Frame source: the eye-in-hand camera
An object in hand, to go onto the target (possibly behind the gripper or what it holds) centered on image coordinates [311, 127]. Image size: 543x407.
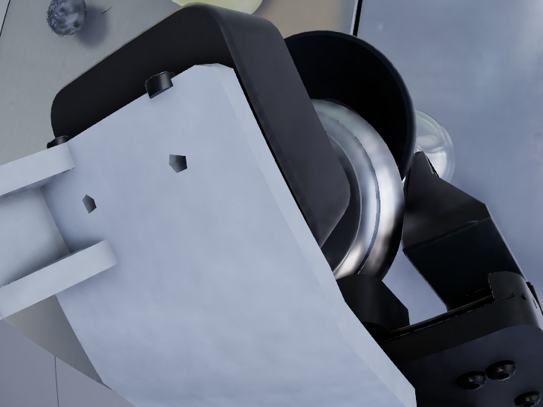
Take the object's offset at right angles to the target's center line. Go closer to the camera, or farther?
Farther.
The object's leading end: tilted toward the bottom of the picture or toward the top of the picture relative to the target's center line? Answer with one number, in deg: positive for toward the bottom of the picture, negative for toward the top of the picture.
6
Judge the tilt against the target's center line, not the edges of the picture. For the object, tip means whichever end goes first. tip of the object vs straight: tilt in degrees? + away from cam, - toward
-8°
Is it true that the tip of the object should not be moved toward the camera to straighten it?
Yes
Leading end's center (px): x=296, y=208
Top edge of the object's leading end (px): x=314, y=99
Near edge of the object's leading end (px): x=405, y=222
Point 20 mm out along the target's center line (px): x=284, y=117
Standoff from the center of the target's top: 8.0 mm
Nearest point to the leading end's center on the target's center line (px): x=301, y=123
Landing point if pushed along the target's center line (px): x=306, y=207
